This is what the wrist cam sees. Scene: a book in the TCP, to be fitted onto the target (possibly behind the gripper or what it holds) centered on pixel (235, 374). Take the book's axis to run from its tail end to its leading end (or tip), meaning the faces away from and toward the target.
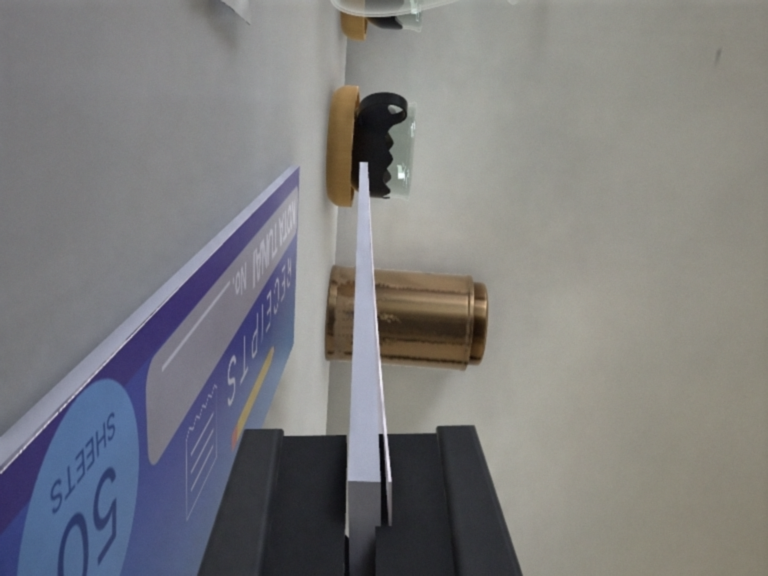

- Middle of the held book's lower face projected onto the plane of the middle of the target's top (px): (233, 356)

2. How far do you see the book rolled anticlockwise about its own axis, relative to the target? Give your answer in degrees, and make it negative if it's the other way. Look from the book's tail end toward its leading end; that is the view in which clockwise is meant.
-1

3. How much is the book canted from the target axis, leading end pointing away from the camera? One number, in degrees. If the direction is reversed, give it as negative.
-1
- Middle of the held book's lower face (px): (359, 365)
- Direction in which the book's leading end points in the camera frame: [-1.00, 0.01, -0.03]

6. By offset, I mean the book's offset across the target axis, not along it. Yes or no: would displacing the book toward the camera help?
No

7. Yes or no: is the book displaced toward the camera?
Yes

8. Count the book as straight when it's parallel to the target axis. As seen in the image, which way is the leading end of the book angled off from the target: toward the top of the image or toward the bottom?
bottom

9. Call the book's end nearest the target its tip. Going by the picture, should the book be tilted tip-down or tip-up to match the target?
tip-up
